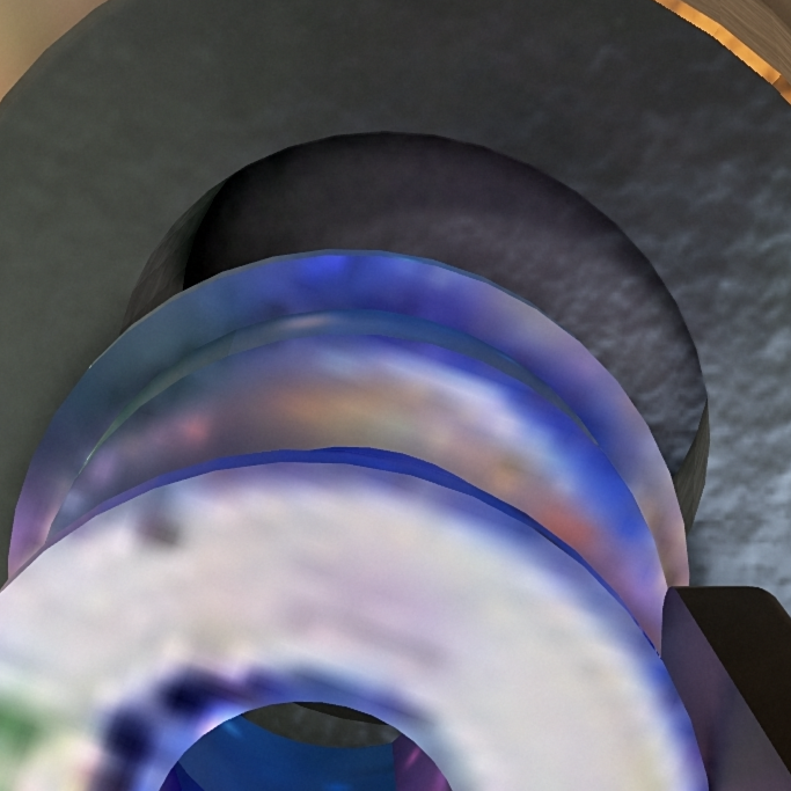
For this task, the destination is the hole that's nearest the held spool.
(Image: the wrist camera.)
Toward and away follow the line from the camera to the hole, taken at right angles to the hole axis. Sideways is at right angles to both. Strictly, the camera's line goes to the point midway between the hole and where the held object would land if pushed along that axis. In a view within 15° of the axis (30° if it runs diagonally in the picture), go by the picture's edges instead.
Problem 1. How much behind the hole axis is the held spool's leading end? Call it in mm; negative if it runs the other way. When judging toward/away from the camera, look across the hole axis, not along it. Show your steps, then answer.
Leading end at (334,603), hole at (387,450)
Gap along the axis ≈ 19.4 mm
Pushed straight in, it lands at (380,499)
Its miss has a component of 46.9 px away from the viewer
Scale that way ≈ 9.51 px/mm
Offset = 46.9 / 9.51 = 4.9 mm
Final answer: 4.9
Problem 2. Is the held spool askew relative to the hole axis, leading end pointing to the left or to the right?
left
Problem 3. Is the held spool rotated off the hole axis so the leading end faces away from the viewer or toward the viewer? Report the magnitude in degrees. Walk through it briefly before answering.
If it were straight, the held spool would be seen about 33° from end-on
It's seen about 18° from end-on
Its rear end leans 33 - 18 = 15° toward the viewer, so its leading end points away from the viewer
Final answer: away, 15°
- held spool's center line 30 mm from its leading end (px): (329,753)
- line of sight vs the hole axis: 27°
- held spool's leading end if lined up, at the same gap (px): (340,549)
